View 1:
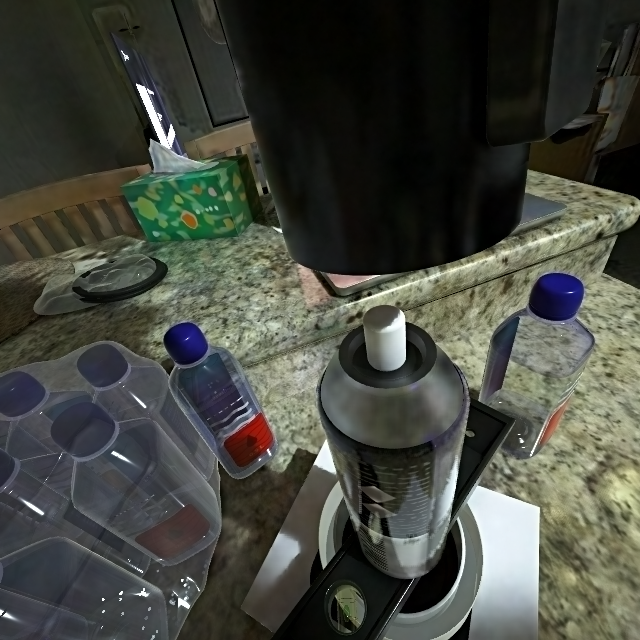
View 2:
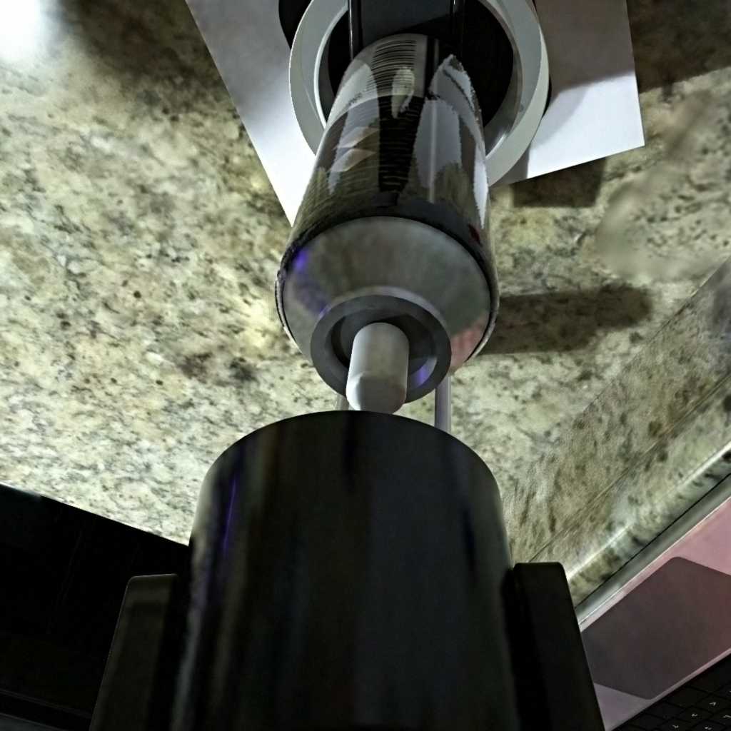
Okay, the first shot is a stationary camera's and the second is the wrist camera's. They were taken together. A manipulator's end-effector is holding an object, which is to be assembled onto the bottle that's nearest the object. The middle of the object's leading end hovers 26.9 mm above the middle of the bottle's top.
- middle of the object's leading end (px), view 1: (393, 222)
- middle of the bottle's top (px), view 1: (383, 315)
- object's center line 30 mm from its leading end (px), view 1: (378, 65)
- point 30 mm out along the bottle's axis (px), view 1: (376, 214)
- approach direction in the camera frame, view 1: [0.17, 0.76, 0.62]
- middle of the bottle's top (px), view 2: (374, 398)
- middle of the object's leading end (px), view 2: (350, 516)
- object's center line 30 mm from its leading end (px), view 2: (347, 688)
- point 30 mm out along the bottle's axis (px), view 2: (360, 518)
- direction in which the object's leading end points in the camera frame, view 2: [0.00, -0.66, 0.75]
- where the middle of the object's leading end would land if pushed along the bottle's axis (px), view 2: (364, 409)
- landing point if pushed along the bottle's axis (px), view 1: (397, 312)

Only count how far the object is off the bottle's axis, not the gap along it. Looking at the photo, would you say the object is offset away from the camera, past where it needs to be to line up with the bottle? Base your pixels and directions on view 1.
Yes

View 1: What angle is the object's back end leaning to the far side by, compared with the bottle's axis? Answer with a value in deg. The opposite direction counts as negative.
5

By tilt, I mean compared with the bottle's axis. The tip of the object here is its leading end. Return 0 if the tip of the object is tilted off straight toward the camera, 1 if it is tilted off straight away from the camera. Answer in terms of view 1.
0

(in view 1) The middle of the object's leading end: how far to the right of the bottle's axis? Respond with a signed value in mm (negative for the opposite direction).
3.8

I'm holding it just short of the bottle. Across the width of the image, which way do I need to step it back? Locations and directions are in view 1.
To the left.

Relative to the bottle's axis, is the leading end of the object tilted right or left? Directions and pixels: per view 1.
right

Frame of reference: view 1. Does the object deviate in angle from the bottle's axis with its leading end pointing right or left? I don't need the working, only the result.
right

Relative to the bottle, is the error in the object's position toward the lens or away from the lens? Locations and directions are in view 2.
Away from the lens

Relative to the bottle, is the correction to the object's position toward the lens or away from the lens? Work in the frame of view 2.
Toward the lens

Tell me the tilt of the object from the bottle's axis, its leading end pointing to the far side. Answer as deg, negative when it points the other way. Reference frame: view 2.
-1
